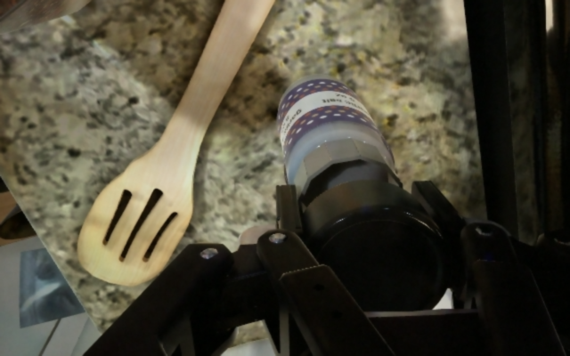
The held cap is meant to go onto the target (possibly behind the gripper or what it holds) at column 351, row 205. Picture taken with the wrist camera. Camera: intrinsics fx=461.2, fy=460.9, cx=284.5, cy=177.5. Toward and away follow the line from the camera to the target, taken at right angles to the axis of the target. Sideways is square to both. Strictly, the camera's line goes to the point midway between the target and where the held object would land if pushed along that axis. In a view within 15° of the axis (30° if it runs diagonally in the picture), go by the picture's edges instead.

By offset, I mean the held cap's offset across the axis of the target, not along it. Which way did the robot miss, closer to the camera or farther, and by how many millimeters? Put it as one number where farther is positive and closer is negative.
+3 mm
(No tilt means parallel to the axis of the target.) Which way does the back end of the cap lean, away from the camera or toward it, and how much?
Toward the camera, 3 degrees.
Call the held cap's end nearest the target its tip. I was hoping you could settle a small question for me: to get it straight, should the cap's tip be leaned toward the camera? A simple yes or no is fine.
Yes
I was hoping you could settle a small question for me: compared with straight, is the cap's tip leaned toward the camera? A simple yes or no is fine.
No
